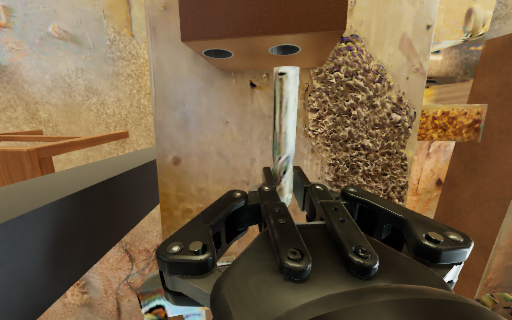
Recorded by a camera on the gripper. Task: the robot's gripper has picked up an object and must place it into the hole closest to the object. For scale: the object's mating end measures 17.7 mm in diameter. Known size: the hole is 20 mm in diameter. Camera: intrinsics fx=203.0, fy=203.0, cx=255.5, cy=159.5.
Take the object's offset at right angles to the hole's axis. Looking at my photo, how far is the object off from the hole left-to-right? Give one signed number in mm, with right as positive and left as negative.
+1.7 mm
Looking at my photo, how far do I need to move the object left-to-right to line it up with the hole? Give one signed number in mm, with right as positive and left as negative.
-1.7 mm
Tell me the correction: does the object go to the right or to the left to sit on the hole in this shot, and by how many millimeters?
To the left, 1.7 millimeters
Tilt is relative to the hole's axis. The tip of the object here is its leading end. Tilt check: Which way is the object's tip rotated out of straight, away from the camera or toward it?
The tip is rotated 6° toward the camera.
